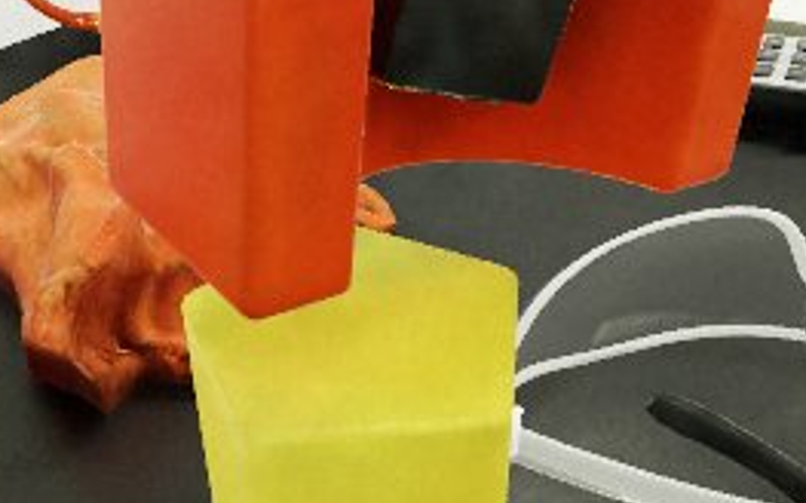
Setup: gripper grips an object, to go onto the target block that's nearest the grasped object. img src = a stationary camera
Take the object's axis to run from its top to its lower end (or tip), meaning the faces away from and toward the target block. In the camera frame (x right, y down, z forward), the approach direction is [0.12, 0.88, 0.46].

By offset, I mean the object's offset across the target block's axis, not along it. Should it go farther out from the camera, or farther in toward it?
Farther in toward the camera, 2.0 mm.

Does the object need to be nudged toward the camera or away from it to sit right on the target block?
Toward it

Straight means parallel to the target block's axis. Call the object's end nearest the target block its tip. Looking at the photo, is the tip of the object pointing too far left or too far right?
It's pointing too far left.

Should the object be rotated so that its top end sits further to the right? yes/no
no

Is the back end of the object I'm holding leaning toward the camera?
No.

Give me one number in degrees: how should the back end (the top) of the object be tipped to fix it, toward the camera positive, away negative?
+6°

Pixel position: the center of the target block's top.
[354, 316]

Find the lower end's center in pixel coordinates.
[421, 184]

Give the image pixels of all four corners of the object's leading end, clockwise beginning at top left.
[104, 190], [520, 101], [731, 179], [248, 331]

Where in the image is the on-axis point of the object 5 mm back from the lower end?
[426, 141]

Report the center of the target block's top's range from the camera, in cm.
10.1 cm

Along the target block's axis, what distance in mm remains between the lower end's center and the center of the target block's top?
16.1 mm
